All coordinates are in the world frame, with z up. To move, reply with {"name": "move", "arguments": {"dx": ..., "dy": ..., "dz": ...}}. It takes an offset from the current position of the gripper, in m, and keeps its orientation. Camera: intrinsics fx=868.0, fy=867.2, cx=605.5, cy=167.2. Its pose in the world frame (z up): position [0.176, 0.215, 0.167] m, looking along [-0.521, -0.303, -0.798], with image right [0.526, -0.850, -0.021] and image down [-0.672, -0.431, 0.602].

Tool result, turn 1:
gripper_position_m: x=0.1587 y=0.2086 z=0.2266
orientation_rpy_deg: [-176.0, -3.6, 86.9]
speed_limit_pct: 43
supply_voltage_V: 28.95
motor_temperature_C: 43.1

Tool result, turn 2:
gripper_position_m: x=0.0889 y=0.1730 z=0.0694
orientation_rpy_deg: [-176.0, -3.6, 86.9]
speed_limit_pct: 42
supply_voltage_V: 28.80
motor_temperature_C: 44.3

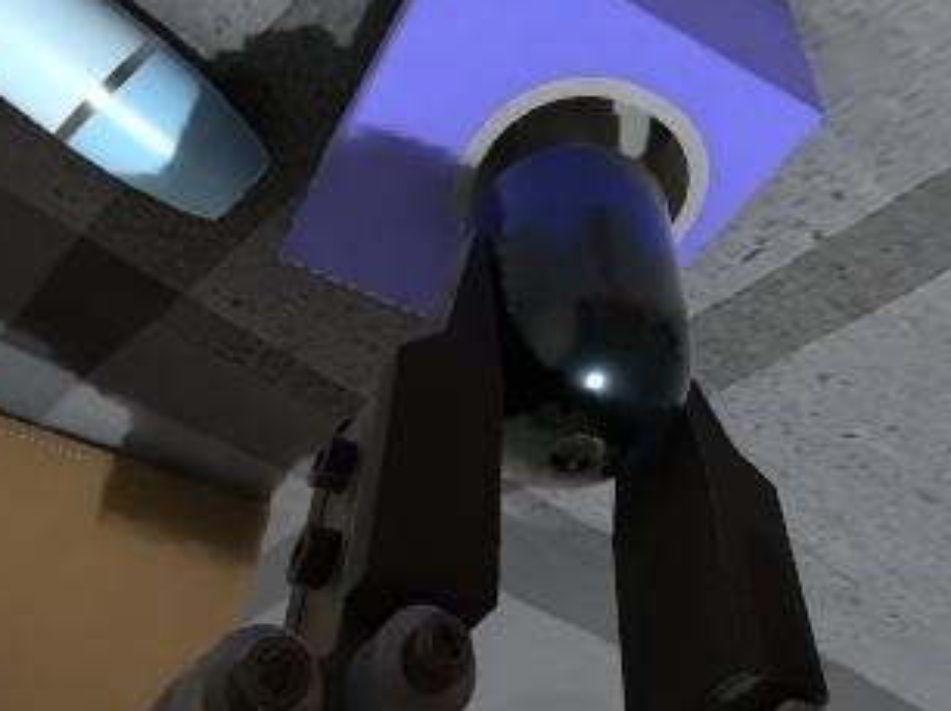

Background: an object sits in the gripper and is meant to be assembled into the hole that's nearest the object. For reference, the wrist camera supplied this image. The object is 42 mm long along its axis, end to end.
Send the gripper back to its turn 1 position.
{"name": "move", "arguments": {"dx": 0.0698, "dy": 0.0356, "dz": 0.1572}}

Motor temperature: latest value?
44.3 C
